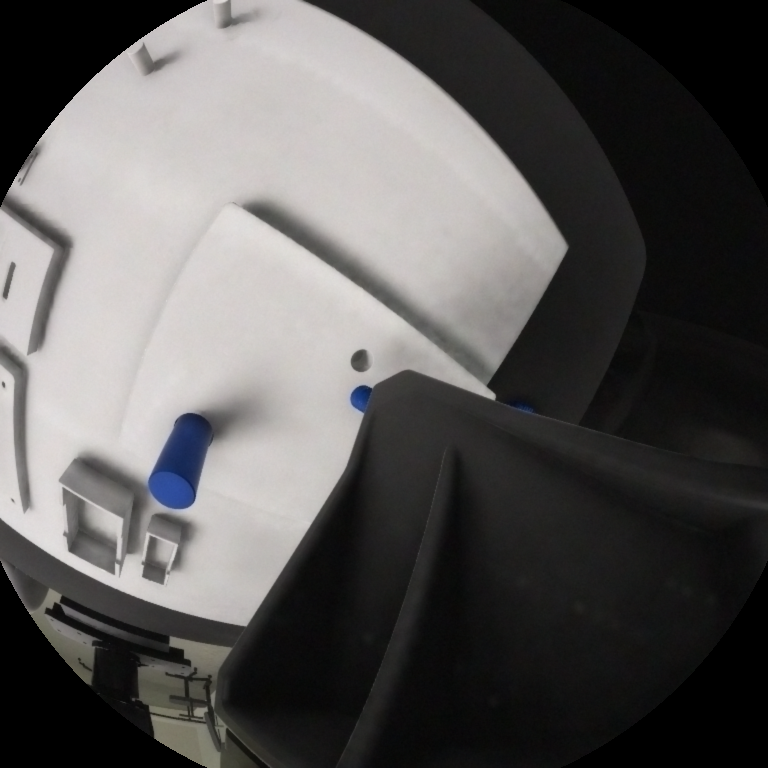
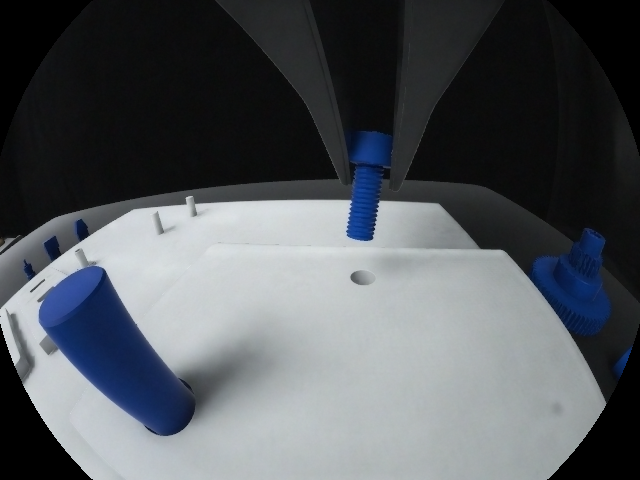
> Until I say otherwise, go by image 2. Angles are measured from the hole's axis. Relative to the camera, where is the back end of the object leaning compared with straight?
Away from the camera
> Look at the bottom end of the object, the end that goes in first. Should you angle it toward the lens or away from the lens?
away
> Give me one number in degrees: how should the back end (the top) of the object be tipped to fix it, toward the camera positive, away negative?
+12°
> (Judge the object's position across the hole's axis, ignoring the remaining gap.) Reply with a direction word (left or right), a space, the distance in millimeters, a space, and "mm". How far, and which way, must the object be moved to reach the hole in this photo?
right 1.9 mm
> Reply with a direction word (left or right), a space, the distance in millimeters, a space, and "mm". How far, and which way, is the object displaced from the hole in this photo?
left 1.9 mm
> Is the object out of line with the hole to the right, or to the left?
left
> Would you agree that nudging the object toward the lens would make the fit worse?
Yes
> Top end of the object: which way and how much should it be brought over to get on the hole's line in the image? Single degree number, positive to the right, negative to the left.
-7°
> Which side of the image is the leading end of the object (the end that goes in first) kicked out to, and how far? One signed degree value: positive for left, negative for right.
7°
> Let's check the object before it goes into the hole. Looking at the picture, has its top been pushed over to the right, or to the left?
Right
